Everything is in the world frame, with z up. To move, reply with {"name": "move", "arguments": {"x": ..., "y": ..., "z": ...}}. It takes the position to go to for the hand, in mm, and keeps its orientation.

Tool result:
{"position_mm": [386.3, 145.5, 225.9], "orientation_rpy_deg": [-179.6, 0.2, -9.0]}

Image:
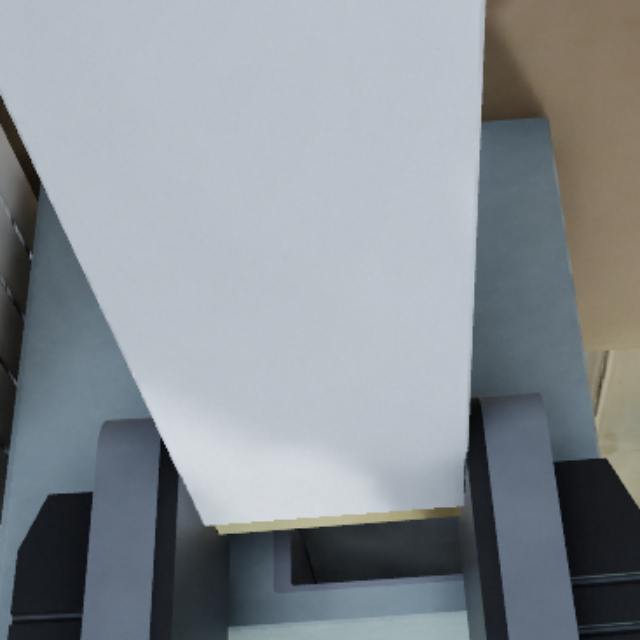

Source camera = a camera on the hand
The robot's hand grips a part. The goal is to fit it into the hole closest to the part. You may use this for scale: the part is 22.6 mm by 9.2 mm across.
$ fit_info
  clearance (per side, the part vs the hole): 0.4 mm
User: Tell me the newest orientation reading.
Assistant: [-179.6, 0.2, -9.0]
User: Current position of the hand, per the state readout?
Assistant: [386.3, 145.5, 225.9]
